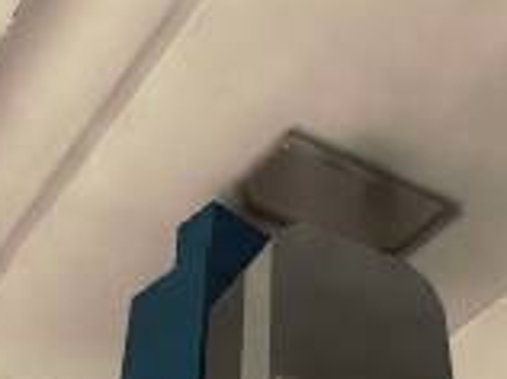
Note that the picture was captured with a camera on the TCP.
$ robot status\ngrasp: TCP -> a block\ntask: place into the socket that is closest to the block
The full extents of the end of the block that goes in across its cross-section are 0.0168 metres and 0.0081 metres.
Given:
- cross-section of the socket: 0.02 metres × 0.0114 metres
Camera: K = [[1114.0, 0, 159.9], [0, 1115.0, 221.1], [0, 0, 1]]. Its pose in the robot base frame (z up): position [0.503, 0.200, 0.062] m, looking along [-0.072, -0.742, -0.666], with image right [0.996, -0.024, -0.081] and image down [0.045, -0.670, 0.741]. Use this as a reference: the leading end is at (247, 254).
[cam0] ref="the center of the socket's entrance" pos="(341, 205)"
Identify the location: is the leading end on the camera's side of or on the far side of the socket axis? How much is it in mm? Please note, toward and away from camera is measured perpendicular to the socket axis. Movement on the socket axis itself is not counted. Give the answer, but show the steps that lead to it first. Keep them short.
Leading end at (247, 254), socket at (341, 205)
Gap along the axis ≈ 3.6 mm
Pushed straight in, it lands at (248, 229)
Its miss has a component of 23.7 px away from the camera
Scale that way ≈ 6.2 px/mm
Offset = 23.7 / 6.2 = 3.8 mm
=> Far side, 3.8 mm

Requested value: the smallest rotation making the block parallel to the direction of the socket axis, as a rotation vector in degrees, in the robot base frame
[0, 0, 0]

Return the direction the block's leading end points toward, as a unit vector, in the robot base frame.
[0.01, 0.00, -1.00]

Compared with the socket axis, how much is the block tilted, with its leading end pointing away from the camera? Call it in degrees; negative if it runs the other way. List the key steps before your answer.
If it were straight, the block would be seen about 50° from end-on
It's seen about 50° from end-on
Its rear end leans 50 - 50 = 0°
=> 0

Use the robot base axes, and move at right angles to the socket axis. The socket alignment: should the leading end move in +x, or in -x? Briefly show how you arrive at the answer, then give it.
Move right ≈ 10.0 mm, along [1.00, 0.06, 0.00]
Move away from the camera ≈ -3.8 mm, along [0.06, -1.00, 0.00]
x: 10.0 × 1.0 + -3.8 × 0.06 = 9.8 mm
=> +x

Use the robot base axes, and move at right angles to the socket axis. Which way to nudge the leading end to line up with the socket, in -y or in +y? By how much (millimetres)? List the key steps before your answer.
Move right ≈ 10.0 mm, along [1.00, 0.06, 0.00]
Move away from the camera ≈ -3.8 mm, along [0.06, -1.00, 0.00]
y: 10.0 × 0.06 + -3.8 × -1.0 = 4.4 mm
=> +y, 4.4 mm

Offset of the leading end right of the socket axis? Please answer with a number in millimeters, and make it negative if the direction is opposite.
-10.0

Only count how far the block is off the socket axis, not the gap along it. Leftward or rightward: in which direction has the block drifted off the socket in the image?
Leftward

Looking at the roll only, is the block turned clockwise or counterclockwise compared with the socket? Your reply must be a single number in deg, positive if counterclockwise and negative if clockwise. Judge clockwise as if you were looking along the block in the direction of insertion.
-11

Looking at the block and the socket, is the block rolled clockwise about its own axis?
Yes
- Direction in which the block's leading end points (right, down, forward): [0.09, -0.74, 0.67]
